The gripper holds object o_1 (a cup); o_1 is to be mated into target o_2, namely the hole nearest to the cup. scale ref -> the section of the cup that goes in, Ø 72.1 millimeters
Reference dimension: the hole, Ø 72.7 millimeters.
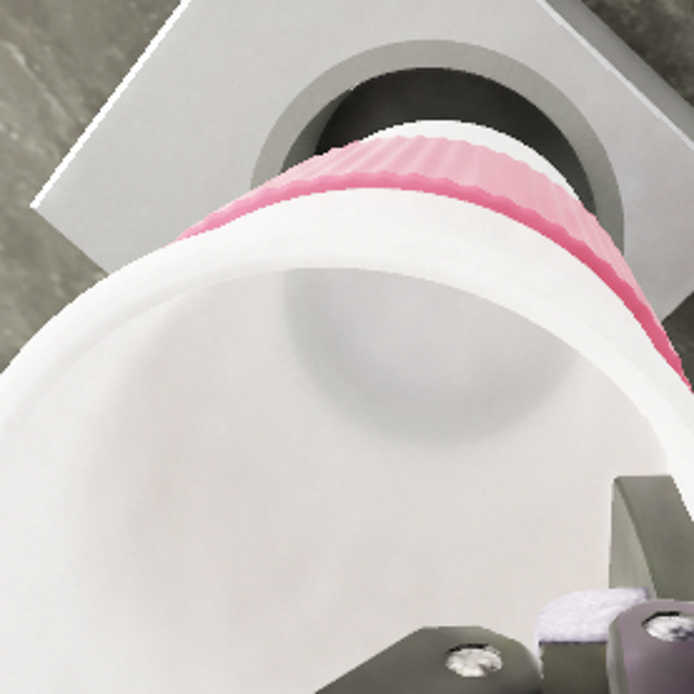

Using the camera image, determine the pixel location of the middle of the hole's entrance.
(431, 237)
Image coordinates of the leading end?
(440, 282)
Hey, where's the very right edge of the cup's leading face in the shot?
(600, 286)
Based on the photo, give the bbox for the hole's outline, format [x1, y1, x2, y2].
[272, 67, 598, 394]
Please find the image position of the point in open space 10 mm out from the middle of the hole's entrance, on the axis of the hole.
(424, 248)
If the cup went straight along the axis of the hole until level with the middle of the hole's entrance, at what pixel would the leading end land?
(448, 268)
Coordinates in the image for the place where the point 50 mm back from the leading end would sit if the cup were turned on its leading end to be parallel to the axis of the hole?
(398, 352)
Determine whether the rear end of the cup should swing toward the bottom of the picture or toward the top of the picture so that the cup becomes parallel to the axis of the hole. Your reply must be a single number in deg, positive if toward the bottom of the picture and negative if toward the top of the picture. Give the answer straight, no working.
1
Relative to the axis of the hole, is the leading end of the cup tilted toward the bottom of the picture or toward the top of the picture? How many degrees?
Down, 1°
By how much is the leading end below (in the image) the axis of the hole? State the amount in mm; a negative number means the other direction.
6.7
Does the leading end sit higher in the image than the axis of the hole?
No
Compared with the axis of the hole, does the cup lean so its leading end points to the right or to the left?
Left
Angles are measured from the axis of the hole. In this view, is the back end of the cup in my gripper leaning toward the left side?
No
